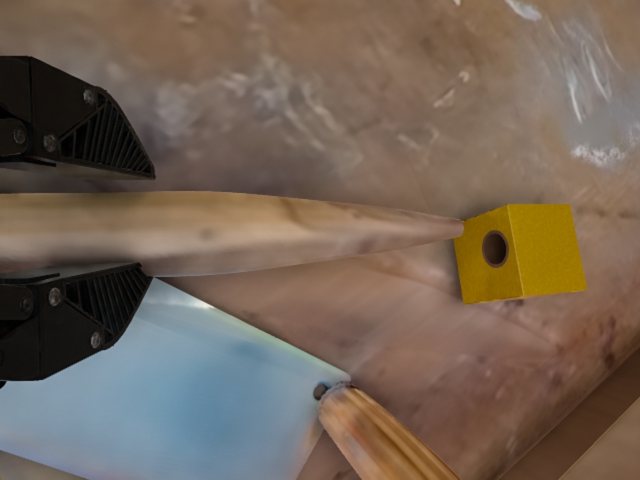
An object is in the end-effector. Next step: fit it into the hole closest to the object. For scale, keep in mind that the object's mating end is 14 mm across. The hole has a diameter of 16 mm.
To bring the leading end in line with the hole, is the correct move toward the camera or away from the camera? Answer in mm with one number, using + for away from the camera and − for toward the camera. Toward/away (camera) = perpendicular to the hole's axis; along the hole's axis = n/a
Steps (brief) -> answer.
Leading end at [461, 228], hole at [494, 249]
Gap along the axis ≈ 27.2 mm
Pushed straight in, it lands at [504, 227]
Its miss has a component of 10.7 px toward the camera
Scale that way ≈ 1.42 px/mm
Offset = 10.7 / 1.42 = 7.5 mm
Answer: 7.5
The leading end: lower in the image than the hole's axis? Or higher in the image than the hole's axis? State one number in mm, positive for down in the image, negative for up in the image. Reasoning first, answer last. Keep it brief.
Leading end at [461, 228], hole at [494, 249]
Gap along the axis ≈ 27.2 mm
Pushed straight in, it lands at [504, 227]
Its miss has a component of 21.6 px up in the image
Scale that way ≈ 1.96 px/mm
Offset = 21.6 / 1.96 = 11.0 mm
Answer: -11.0
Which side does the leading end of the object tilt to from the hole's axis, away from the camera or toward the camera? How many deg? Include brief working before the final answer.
Leading end at [461, 228]
50 mm back along its center line: [369, 229]
If it were straight, that would be at [370, 230]
The difference has a component of 1.2 px away from the camera
At about 1.1 px/mm, that's 1.2 / 1.1 = 1.1 mm
Its tail end leans asin(1.1 / 50) = 1° that way, so its leading end points toward the camera
Answer: toward, 1°
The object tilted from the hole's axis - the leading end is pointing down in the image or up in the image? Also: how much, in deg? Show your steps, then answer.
Leading end at [461, 228]
50 mm back along its center line: [369, 229]
If it were straight, that would be at [370, 230]
The difference has a component of 0.5 px up in the image
At about 2.25 px/mm, that's 0.5 / 2.25 = 0.2 mm
Its tail end leans asin(0.2 / 50) = 0° that way
Answer: 0°
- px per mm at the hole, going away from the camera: 1.4
